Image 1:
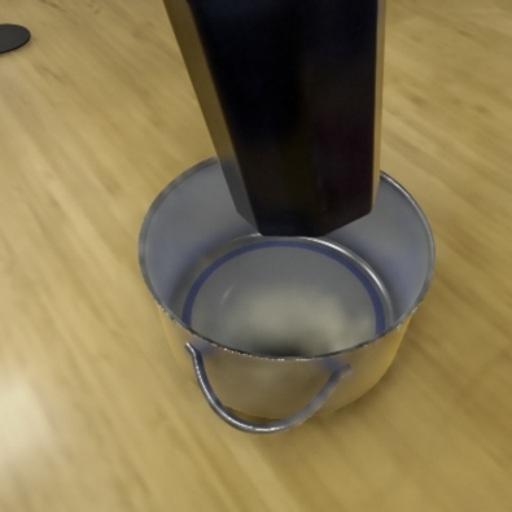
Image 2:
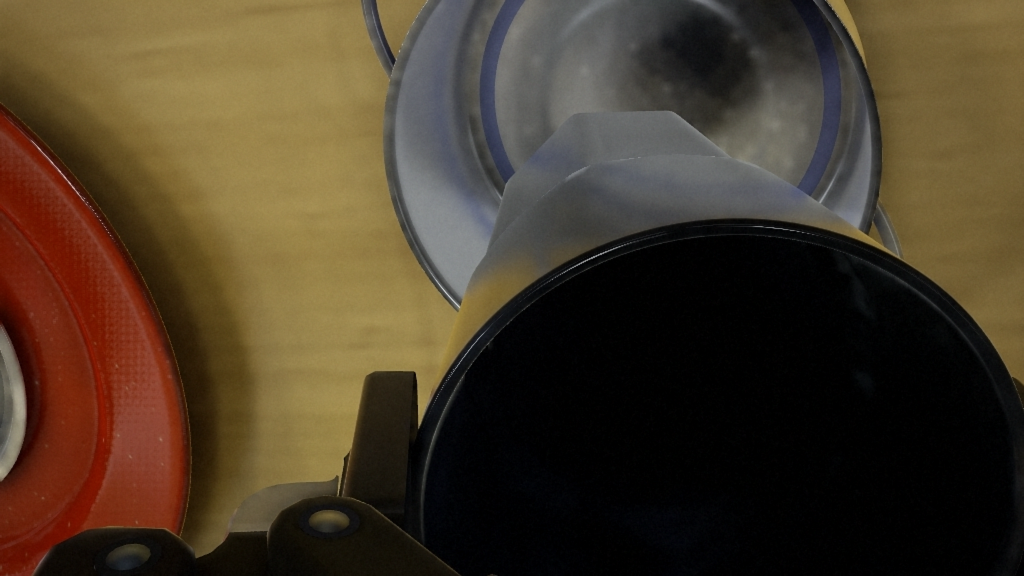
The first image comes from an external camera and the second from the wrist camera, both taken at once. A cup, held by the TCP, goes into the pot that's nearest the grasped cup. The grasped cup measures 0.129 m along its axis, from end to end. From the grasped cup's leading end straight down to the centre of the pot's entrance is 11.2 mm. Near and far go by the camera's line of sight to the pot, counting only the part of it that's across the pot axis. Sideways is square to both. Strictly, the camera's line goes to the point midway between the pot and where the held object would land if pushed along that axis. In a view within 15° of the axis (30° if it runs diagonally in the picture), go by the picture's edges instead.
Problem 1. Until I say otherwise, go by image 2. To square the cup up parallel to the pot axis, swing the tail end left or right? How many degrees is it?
11.4 degrees left
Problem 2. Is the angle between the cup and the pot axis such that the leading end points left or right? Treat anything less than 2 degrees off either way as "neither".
left
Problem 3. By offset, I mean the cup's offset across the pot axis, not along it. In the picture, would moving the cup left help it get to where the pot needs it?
Yes
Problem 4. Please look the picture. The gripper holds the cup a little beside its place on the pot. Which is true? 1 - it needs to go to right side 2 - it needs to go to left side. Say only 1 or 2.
2
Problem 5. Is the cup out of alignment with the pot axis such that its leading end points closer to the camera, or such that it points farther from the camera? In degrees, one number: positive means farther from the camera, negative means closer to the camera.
10.2
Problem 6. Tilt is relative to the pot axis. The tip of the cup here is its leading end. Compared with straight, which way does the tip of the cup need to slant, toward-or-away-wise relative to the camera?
Toward the camera
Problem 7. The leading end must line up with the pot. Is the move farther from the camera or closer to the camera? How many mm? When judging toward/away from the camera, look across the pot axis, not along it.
8.2 mm closer
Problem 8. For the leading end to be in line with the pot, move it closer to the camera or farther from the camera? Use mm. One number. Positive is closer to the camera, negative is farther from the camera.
8.2
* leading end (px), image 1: [307, 198]
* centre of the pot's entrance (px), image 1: [287, 232]
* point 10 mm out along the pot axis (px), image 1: [288, 213]
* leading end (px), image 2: [621, 225]
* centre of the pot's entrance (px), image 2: [619, 166]
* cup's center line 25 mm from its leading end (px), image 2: [632, 259]
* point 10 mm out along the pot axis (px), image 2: [612, 179]
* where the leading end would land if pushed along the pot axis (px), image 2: [629, 208]
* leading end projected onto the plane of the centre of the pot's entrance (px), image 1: [306, 220]
